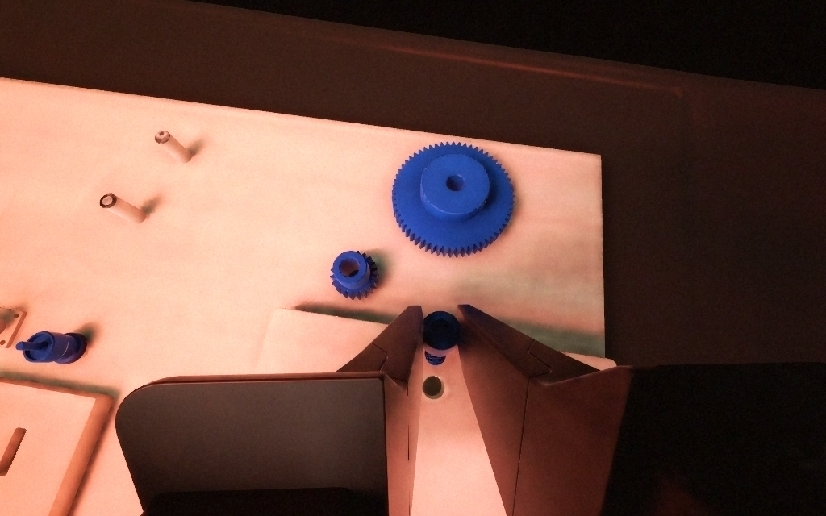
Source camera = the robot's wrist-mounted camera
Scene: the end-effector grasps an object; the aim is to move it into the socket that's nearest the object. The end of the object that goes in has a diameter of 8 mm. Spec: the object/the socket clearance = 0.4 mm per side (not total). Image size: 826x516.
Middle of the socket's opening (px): (433, 387)
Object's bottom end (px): (435, 354)
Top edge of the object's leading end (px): (434, 343)
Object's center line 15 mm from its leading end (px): (438, 342)
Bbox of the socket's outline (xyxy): [423, 376, 444, 398]
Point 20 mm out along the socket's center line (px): (437, 391)
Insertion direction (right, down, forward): [0.00, 0.30, 0.95]

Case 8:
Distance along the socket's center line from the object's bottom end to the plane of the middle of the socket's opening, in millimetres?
Unclear when looking along the axis: probably 12 to 28 mm. A look from the side would settle it.
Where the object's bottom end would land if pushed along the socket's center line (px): (432, 355)
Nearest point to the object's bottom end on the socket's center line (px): (436, 390)

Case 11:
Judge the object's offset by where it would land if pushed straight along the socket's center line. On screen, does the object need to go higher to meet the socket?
No

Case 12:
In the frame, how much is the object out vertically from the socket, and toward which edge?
12.6 mm, toward the top edge

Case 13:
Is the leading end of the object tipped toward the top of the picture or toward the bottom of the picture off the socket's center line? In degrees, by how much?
14° down

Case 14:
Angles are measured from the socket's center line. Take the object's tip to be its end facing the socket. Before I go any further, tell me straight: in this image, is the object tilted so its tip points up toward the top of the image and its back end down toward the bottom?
No
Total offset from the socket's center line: 12.6 mm
